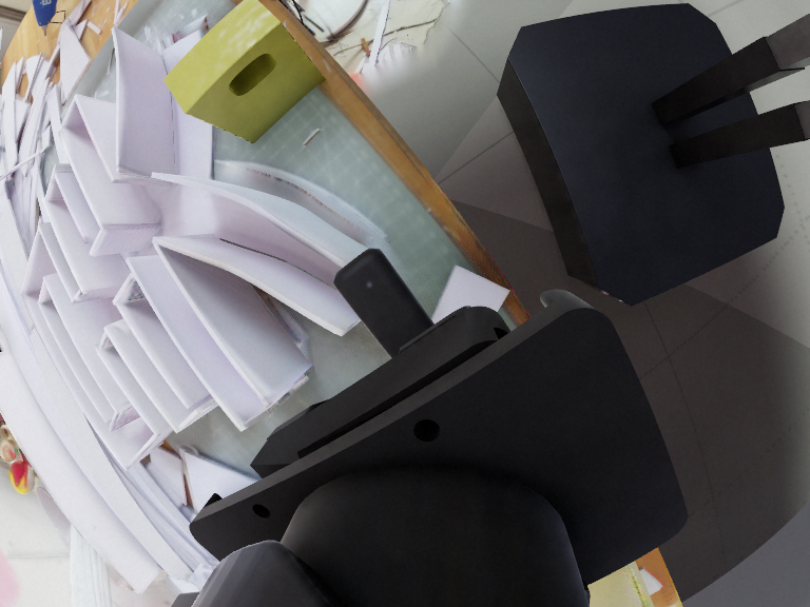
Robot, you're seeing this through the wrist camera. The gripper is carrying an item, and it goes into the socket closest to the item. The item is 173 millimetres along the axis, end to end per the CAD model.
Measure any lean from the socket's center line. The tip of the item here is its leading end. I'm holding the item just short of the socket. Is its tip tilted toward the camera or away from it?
Toward the camera.
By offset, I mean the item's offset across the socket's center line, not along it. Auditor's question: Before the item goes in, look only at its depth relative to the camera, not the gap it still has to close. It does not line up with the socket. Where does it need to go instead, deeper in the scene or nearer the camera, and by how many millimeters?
Deeper in the scene, 2.1 mm
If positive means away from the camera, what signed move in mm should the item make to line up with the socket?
+2.1 mm
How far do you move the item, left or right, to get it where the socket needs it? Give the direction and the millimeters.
16.5 mm right
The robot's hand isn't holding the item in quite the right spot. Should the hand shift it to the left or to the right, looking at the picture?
It should shift it to the right.
